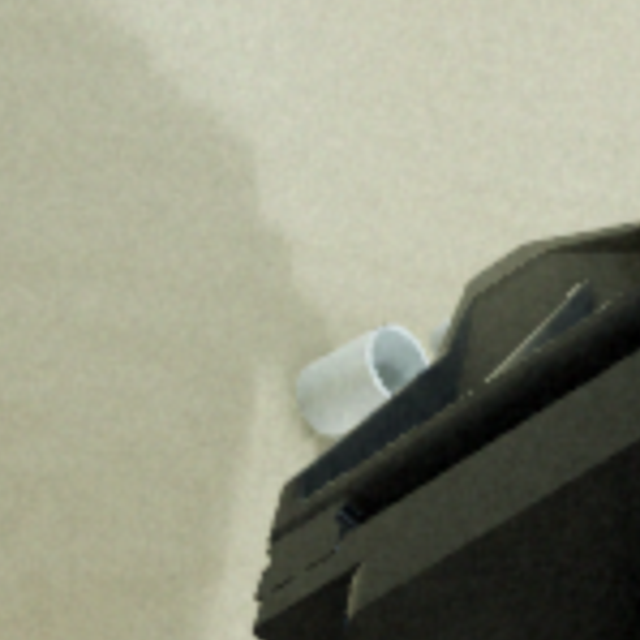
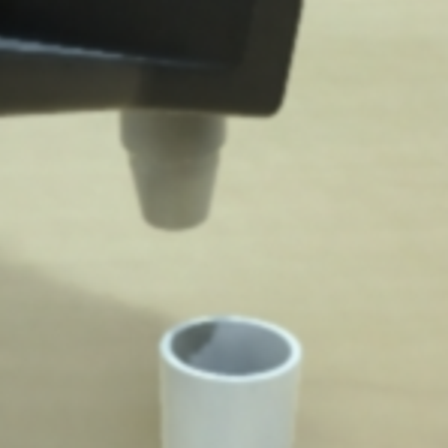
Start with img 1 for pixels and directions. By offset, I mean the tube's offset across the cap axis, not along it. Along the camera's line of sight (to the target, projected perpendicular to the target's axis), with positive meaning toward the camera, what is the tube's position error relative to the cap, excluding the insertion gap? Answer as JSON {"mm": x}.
{"mm": 6.9}

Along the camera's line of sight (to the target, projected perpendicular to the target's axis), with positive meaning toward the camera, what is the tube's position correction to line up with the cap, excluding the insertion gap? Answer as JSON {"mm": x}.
{"mm": -6.9}

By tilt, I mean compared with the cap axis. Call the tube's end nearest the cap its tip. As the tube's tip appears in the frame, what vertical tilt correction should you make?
Tip tilted down

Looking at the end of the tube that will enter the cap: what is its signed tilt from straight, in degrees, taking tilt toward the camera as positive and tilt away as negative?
-6°
